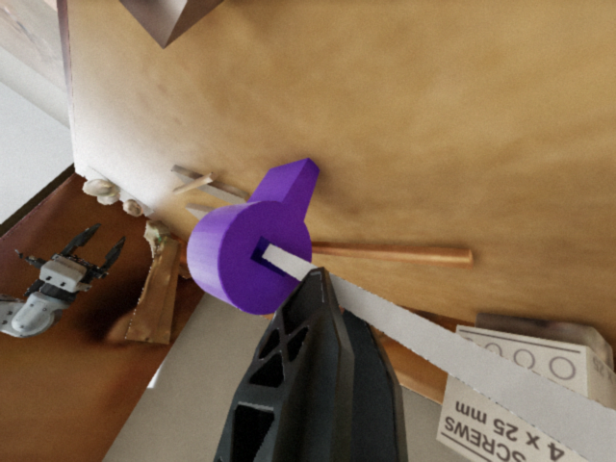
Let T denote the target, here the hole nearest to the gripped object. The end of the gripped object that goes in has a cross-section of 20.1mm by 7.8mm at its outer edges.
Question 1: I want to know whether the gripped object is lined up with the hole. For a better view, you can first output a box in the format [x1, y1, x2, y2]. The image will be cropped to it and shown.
[220, 150, 430, 360]
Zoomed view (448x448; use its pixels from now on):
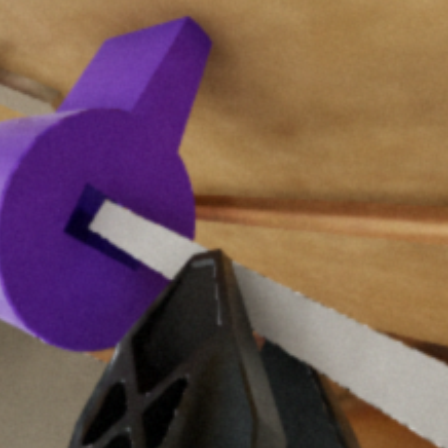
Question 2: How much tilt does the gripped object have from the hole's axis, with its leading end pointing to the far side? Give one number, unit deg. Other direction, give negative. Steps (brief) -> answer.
If it were straight, the gripped object would be seen about 39° from end-on
It's seen about 34° from end-on
Its tail end leans 39 - 34 = 5° to the near side, so its leading end points to the far side
So: 5
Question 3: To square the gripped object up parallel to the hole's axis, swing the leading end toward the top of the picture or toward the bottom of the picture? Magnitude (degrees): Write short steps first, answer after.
Leading end at (126, 231)
50 mm back along its center line: (272, 312)
If it were straight, that would be at (303, 260)
The difference has a component of 55.5 px toward the bottom of the picture
At about 5.96 px/mm, that's 55.5 / 5.96 = 9.3 mm
Its tail end leans asin(9.3 / 50) = 11° that way, so its leading end points toward the top of the picture
So: down, 11°
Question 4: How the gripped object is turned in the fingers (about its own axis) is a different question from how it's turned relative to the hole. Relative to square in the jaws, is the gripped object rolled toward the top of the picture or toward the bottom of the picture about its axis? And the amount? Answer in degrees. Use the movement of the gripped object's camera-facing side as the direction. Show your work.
Across its leading end, its midline runs from (118, 245) to (134, 217)
Square in the fingers, that would run from (116, 244) to (135, 218)
So it's rolled about 7° toward the bottom of the picture
So: down, 7°
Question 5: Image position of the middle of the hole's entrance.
(112, 229)
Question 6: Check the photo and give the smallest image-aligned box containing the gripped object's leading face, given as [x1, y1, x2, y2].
[87, 198, 161, 261]
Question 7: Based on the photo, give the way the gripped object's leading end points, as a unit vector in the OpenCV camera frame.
[-0.58, -0.18, 0.79]
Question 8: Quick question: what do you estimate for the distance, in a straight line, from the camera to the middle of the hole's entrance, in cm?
12.9 cm
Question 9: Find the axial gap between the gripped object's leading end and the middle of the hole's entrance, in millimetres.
5.1 mm
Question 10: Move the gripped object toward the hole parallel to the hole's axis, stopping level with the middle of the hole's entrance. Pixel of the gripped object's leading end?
(113, 229)
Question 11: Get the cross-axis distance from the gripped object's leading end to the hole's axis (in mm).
0.3 mm
